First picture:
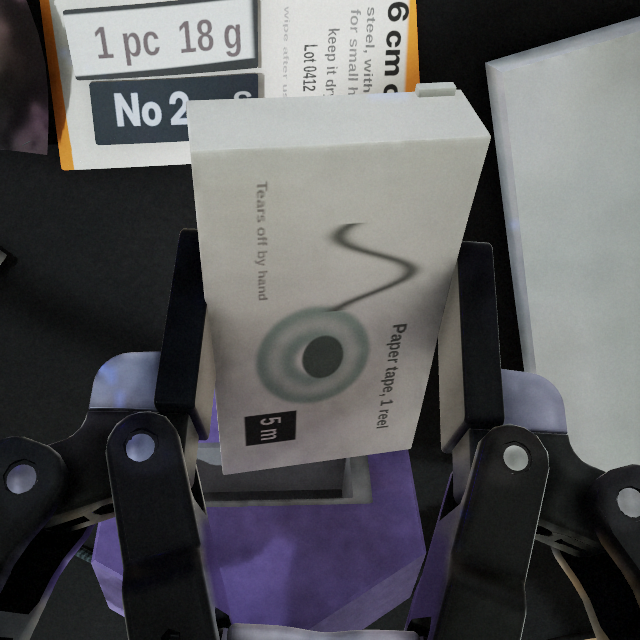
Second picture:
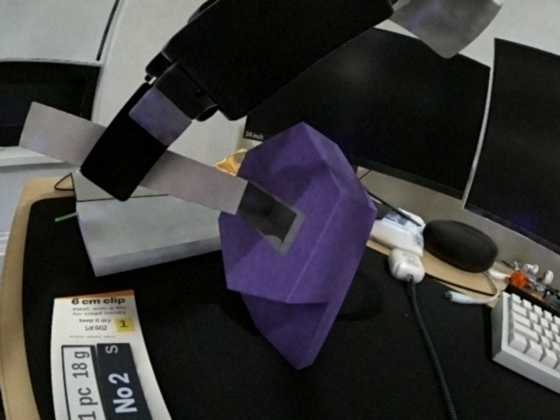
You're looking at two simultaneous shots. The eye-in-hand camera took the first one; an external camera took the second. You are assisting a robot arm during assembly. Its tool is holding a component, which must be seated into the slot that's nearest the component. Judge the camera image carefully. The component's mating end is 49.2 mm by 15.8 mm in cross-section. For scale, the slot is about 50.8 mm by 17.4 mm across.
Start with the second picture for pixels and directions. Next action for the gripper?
Turn the component 8 degrees clockwise, as seen from its rear end. Move the component 4 mm down in the image and 13 mm toward the camera. Then push it straight in.
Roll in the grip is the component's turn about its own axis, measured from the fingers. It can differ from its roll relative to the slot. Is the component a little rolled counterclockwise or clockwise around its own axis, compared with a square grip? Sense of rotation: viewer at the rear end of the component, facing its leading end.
Counterclockwise
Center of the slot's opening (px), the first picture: (262, 472)
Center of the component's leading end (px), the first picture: (314, 436)
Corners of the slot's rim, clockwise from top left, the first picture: (173, 448), (348, 445), (353, 498), (168, 502)
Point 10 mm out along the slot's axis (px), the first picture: (261, 452)
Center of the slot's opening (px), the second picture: (261, 210)
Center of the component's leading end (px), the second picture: (220, 188)
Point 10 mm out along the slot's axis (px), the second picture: (245, 205)
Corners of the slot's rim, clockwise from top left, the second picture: (247, 180), (297, 213), (280, 249), (236, 207)
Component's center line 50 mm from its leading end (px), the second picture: (127, 155)
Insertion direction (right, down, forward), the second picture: [0.75, 0.24, 0.62]
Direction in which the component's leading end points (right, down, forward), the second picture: [0.74, 0.25, 0.63]
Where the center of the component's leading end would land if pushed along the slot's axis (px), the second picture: (251, 198)
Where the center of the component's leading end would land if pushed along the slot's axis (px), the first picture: (310, 476)
